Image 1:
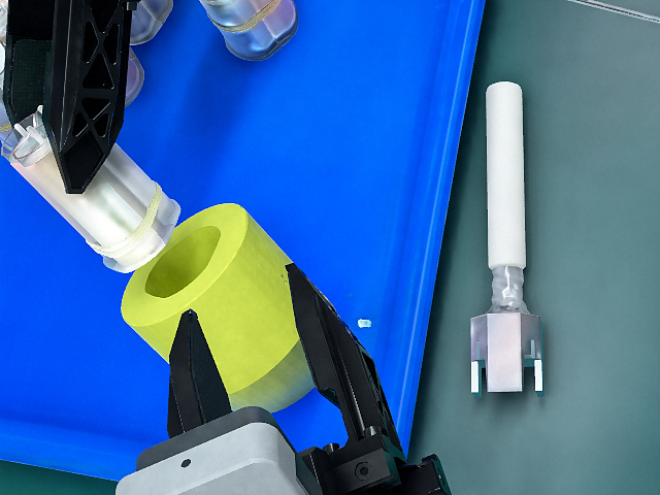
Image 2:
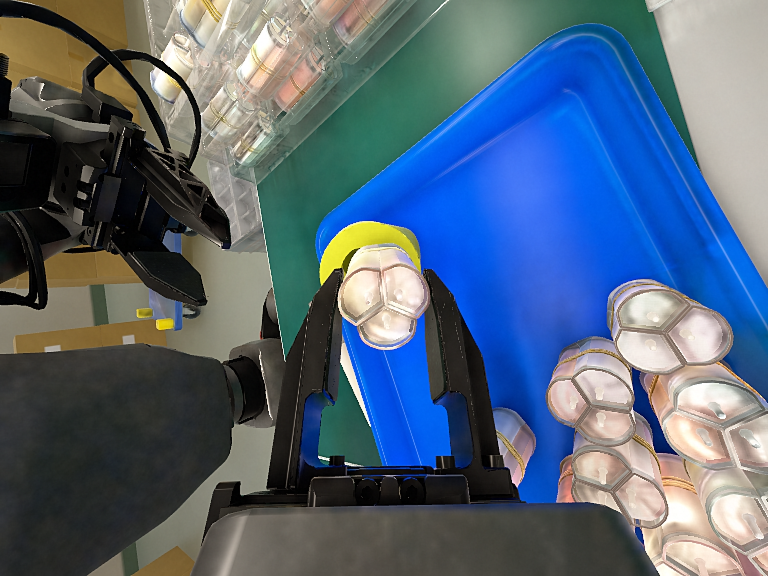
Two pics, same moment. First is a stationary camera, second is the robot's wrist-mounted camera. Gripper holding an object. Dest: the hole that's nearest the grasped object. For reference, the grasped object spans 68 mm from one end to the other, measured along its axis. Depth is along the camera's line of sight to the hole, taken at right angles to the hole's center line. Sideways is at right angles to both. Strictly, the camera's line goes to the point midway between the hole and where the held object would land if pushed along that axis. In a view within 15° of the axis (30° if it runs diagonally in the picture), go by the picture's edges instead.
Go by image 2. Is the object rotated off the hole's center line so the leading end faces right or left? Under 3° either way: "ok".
Right

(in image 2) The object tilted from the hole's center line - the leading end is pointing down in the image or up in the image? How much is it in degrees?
Down, 0.6°

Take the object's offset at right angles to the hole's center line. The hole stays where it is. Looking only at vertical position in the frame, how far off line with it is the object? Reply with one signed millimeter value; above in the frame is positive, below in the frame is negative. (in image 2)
+3.7 mm

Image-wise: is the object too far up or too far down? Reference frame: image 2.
Too far up
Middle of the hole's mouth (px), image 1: (182, 262)
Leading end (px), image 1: (143, 237)
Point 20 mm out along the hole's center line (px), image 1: (150, 229)
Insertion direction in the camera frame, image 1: [0.59, 0.66, 0.46]
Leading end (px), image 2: (381, 274)
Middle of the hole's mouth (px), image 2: (371, 274)
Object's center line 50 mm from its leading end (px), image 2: (383, 296)
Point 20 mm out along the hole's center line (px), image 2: (373, 281)
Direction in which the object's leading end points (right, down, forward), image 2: [-0.03, -0.23, 0.97]
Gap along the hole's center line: 17.7 mm
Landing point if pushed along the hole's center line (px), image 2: (378, 268)
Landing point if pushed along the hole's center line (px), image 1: (171, 266)
